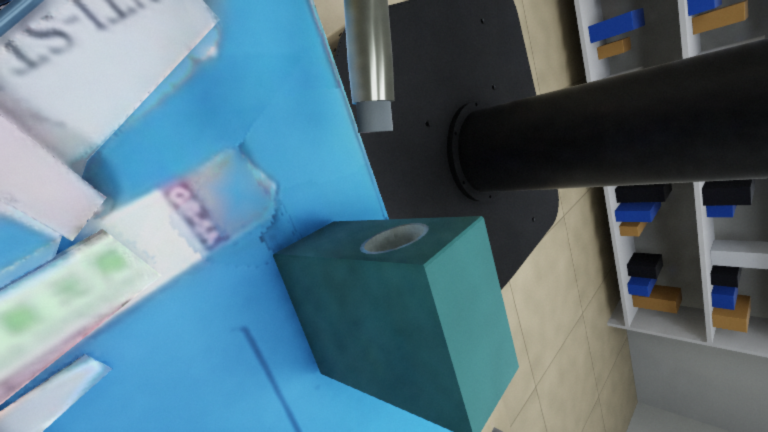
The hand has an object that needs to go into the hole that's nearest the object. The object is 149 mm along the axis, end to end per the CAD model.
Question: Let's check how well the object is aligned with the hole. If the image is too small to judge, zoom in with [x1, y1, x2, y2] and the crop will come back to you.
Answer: [160, 0, 550, 390]
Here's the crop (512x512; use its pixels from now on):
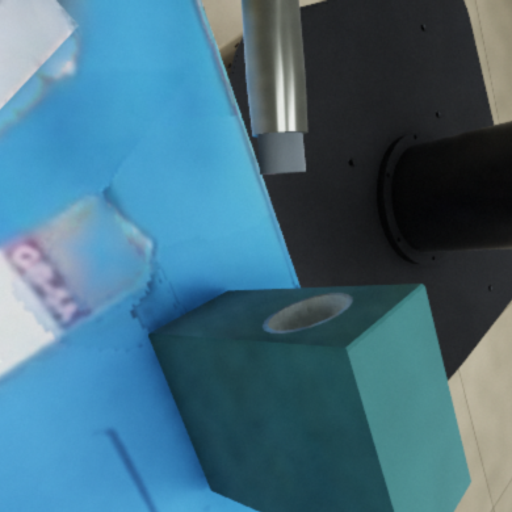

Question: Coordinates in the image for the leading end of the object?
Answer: [283, 172]

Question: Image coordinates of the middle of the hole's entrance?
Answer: [307, 311]

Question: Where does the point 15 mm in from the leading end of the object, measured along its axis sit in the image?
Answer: [275, 74]

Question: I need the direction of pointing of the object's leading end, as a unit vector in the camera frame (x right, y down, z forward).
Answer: [0.07, 0.98, 0.20]

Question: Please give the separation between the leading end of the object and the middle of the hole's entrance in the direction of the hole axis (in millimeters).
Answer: 24.8

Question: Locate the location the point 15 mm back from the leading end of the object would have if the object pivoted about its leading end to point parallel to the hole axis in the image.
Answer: [254, 77]

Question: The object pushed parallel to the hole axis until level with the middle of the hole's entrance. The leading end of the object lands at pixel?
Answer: [324, 312]

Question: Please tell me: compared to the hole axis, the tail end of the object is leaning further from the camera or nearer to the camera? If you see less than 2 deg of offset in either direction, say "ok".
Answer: Further

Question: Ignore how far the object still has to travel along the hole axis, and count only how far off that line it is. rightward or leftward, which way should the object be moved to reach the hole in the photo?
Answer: leftward

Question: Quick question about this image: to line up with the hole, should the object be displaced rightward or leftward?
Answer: It should be displaced leftward.

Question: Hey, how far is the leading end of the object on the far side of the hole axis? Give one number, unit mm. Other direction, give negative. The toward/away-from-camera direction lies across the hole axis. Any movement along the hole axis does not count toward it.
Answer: -3.0

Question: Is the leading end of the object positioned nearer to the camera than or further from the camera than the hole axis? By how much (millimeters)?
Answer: 3.0 mm nearer

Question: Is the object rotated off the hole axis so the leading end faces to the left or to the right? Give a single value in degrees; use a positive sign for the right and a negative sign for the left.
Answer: -13

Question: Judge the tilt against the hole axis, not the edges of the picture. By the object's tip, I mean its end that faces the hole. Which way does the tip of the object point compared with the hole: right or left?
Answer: Left
